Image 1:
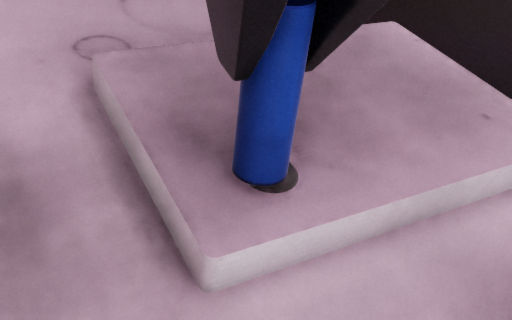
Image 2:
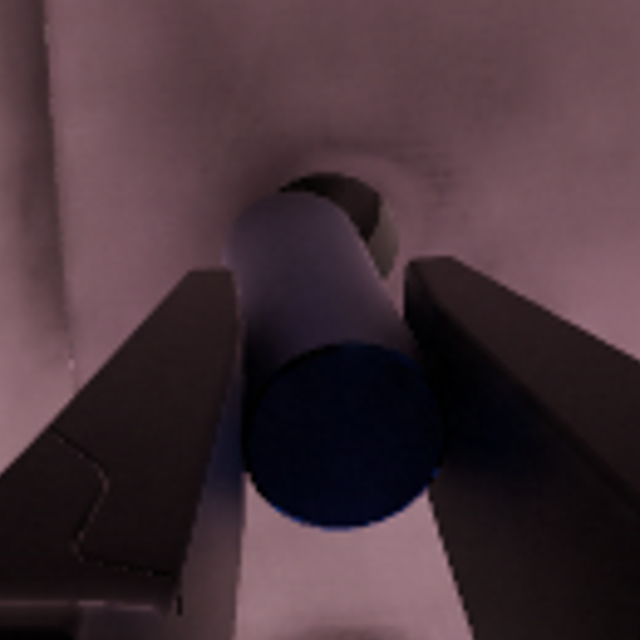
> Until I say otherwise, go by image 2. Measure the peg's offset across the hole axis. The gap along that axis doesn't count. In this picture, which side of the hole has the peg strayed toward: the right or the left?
It has strayed toward the left.
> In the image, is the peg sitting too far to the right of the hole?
No
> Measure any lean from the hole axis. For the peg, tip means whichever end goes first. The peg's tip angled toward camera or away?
away
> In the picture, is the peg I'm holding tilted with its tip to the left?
Yes
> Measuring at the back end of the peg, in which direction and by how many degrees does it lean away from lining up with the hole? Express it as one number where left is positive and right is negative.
-2°
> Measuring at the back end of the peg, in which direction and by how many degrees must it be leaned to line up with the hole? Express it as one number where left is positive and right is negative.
+2°
